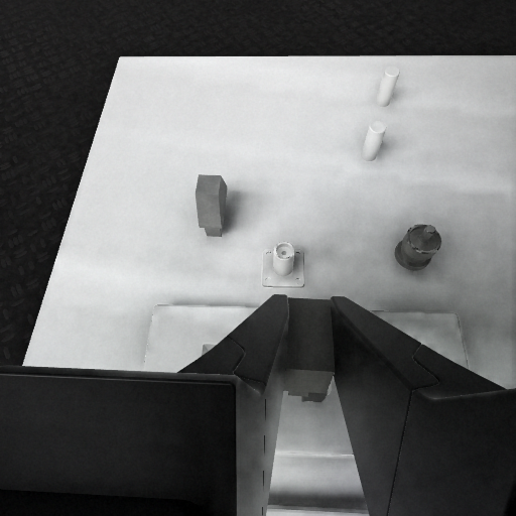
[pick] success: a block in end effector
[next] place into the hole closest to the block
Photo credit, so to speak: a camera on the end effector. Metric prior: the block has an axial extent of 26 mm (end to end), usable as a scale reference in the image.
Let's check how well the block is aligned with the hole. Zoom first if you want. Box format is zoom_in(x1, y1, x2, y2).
zoom_in(230, 300, 380, 450)
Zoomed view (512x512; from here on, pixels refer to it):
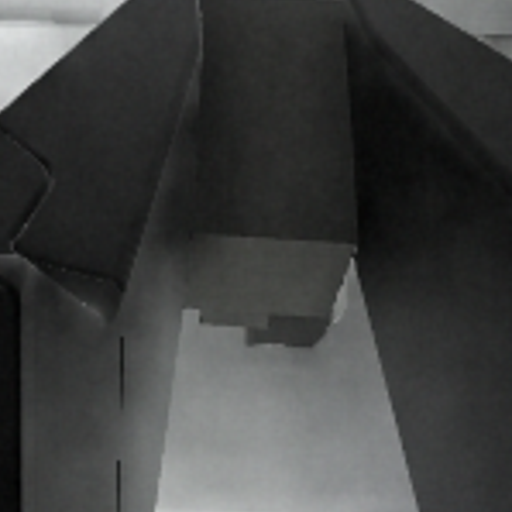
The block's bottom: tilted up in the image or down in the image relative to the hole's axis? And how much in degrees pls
Down, 11.2°
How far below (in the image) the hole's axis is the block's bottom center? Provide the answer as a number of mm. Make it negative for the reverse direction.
+1.4
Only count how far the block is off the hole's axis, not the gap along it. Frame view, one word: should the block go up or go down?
up
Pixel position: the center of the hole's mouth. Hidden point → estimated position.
(294, 251)
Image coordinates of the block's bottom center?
(245, 238)
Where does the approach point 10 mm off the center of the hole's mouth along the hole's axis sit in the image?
(305, 233)
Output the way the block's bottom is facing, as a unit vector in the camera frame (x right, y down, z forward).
[0.01, 0.62, 0.79]
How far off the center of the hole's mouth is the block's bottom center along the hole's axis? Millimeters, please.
Hard to tell when looking along the axis: probably 4 to 20 mm. A side view would settle it.
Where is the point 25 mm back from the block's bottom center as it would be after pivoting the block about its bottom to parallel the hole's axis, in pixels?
(268, 176)
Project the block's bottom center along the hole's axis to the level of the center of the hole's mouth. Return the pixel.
(235, 265)
